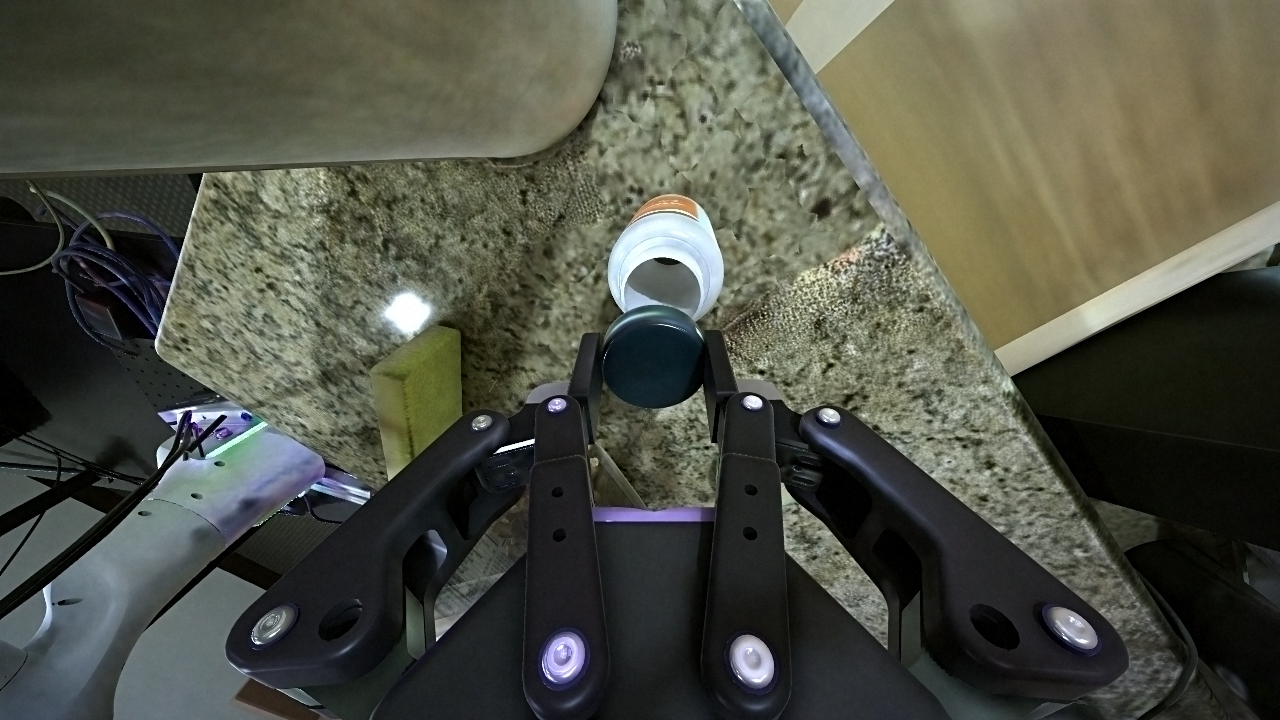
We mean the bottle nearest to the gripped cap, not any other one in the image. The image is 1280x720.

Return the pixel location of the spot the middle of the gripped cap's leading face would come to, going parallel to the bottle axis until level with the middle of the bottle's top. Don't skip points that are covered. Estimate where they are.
(654, 344)
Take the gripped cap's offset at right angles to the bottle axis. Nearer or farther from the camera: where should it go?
nearer
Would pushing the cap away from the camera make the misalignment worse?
Yes
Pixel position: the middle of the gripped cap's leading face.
(653, 350)
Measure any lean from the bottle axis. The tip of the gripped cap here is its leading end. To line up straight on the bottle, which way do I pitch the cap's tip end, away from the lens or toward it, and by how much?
Away from the lens, 4°
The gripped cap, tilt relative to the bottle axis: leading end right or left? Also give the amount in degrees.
left, 7 deg
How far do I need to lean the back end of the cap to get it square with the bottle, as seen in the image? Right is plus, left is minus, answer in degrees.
-7°
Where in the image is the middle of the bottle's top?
(661, 295)
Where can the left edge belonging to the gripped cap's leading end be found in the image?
(602, 345)
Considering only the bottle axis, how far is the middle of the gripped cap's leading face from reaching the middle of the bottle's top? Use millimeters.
5.1 mm
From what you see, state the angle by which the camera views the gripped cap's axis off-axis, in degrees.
33 deg
